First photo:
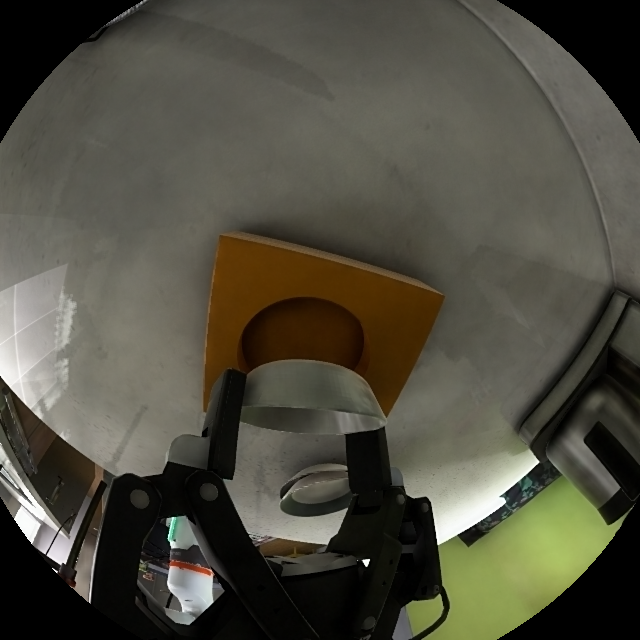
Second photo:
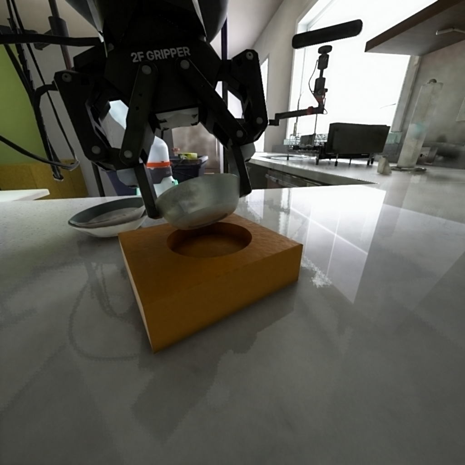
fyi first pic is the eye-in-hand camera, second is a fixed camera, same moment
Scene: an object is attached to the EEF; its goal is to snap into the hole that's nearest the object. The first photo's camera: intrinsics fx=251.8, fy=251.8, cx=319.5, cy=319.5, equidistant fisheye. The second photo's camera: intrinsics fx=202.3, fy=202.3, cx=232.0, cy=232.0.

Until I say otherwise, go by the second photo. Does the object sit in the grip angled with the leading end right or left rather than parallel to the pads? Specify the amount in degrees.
Right, 4°
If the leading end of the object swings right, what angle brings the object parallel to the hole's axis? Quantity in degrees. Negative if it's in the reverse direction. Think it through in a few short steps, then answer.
Leading end at [208, 221]
20 mm back along its center line: [199, 197]
If it were straight, that would be at [206, 195]
The difference has a component of 7.2 px left
At about 1.32 px/mm, that's 7.2 / 1.32 = 5.5 mm
Its rear end leans asin(5.5 / 20) = 16° that way, so its leading end points right
Answer: -16
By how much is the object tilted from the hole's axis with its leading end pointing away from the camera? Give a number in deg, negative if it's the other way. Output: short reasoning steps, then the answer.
If it were straight, the object would be seen about 70° from end-on
It's seen about 101° from end-on
Its rear end leans 101 - 70 = 31° farther from the camera, so its leading end points closer to the camera
Answer: -31
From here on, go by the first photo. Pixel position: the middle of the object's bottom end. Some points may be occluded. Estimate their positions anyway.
[308, 376]
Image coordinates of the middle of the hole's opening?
[304, 360]
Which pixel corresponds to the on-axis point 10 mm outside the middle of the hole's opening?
[305, 372]
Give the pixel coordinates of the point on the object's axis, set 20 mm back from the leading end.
[304, 419]
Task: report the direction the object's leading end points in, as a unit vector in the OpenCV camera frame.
[0.05, -0.84, 0.55]
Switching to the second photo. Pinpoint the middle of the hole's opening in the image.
[210, 236]
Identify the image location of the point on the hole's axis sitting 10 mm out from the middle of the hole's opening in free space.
[209, 224]
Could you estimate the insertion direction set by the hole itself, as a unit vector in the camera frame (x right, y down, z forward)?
[0.01, 0.92, 0.40]
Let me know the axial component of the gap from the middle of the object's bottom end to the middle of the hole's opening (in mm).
13.3 mm
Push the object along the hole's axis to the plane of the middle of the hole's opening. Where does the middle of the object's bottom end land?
[209, 236]
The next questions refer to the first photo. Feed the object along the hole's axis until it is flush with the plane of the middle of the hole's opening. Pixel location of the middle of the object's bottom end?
[306, 361]
